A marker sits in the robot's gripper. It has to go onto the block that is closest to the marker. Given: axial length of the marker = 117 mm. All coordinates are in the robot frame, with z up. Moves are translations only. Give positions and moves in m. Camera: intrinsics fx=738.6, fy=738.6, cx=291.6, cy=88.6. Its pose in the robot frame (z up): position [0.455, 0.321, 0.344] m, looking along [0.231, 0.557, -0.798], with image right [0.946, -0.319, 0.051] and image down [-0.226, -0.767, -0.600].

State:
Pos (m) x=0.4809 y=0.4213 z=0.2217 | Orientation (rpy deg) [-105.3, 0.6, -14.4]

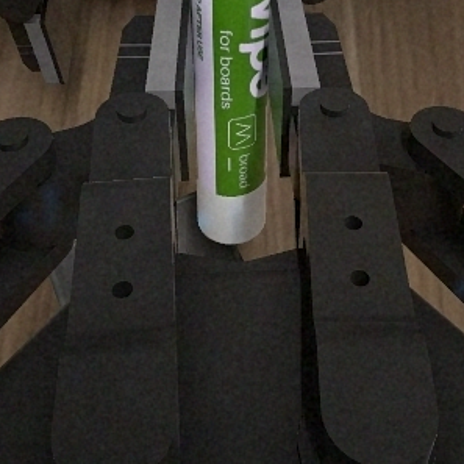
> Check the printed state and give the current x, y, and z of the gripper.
x=0.4809 y=0.4213 z=0.2217
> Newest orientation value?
[-105.3, 0.6, -14.4]
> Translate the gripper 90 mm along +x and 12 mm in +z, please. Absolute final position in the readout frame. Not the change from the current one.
x=0.5709 y=0.4213 z=0.2337
